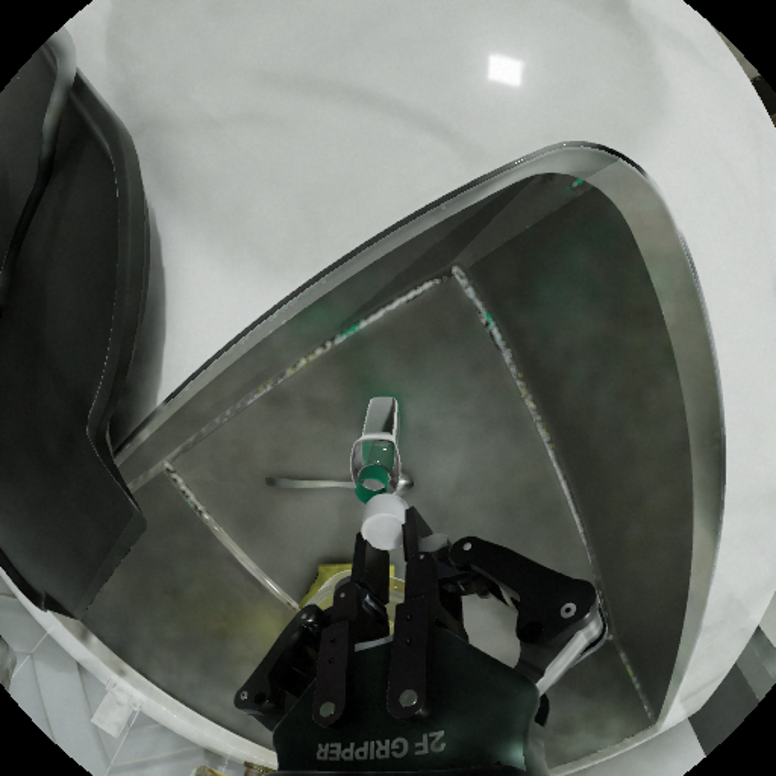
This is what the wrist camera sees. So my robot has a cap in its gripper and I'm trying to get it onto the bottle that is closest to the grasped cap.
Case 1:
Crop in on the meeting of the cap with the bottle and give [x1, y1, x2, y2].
[340, 410, 500, 570]
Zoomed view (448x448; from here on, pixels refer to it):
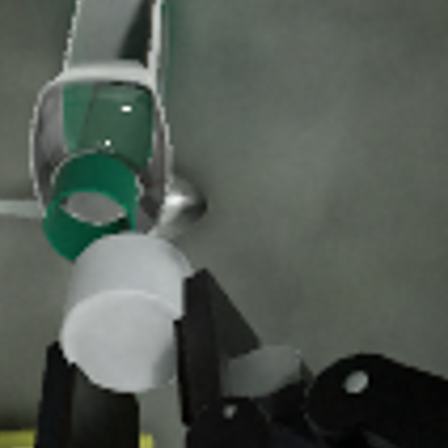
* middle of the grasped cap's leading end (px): [132, 284]
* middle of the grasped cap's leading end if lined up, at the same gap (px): [74, 309]
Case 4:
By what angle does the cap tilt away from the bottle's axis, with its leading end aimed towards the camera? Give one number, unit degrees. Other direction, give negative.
-1
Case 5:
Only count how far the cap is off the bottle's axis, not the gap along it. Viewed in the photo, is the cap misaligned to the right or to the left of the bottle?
Right
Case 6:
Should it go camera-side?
No.
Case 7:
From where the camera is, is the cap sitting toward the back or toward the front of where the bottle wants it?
front
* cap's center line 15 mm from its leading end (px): [128, 333]
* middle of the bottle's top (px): [89, 228]
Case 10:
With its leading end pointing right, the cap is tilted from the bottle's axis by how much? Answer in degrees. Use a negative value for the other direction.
0
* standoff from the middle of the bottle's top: 28.6 mm
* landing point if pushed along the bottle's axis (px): [140, 203]
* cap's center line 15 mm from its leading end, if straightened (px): [127, 335]
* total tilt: 1°
